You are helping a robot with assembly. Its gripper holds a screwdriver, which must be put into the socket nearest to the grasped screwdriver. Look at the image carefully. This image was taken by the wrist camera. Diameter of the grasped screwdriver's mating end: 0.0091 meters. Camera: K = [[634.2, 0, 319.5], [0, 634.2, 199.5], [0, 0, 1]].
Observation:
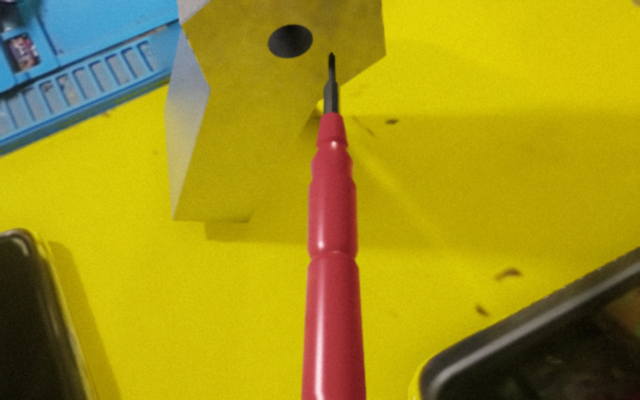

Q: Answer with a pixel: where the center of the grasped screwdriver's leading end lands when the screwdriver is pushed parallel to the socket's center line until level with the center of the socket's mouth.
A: (329, 45)
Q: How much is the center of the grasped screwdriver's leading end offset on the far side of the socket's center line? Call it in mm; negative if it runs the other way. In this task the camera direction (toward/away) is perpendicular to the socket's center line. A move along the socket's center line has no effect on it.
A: 4
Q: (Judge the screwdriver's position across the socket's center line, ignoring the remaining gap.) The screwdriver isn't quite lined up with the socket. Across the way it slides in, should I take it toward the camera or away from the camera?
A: toward
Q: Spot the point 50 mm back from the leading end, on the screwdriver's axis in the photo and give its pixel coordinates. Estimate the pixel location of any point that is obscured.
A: (332, 242)
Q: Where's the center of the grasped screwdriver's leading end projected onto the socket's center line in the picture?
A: (291, 48)
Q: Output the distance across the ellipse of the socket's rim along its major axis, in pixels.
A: 46 px
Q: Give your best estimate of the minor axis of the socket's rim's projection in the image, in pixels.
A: 33 px
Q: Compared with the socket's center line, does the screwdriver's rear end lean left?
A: yes
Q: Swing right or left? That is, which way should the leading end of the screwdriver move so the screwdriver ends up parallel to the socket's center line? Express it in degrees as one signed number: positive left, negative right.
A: 10.8
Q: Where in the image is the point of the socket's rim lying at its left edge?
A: (268, 47)
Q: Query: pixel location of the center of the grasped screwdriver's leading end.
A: (331, 51)
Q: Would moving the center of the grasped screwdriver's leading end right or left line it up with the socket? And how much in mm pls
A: left, 9 mm
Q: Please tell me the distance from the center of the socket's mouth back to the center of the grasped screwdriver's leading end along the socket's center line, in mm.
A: 2 mm
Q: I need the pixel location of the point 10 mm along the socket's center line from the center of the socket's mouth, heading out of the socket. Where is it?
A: (297, 73)
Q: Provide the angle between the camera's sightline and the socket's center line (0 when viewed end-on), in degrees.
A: 45.0°
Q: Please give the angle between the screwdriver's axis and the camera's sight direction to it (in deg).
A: 46.3°
